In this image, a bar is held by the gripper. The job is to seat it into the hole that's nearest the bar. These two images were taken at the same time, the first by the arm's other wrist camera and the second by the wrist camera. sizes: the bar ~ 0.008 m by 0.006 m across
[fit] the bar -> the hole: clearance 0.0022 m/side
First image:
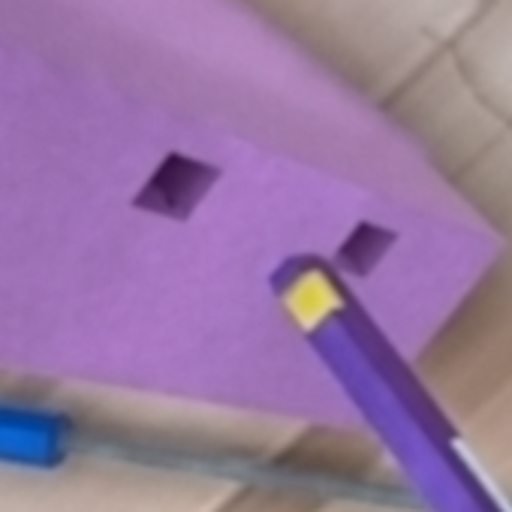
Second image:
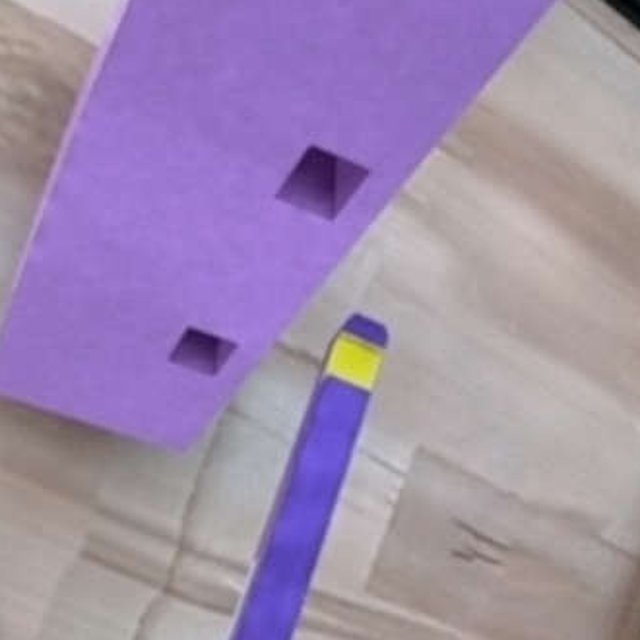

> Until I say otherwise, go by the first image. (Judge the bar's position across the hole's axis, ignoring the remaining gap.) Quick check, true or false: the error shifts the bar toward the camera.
True
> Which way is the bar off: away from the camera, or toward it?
toward
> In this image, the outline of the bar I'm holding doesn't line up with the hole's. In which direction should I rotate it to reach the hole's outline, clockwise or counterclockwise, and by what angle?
Clockwise, 9.2°.
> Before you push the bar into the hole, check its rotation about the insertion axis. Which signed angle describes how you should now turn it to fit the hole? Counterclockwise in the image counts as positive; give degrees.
-9.2°
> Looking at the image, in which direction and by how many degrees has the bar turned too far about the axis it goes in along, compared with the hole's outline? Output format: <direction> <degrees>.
counterclockwise 9.2
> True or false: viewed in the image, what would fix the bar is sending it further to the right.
False
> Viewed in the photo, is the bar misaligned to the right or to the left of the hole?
Right
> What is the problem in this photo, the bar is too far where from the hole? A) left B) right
B
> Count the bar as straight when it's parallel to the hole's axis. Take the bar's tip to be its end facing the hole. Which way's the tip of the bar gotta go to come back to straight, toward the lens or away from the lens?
Away
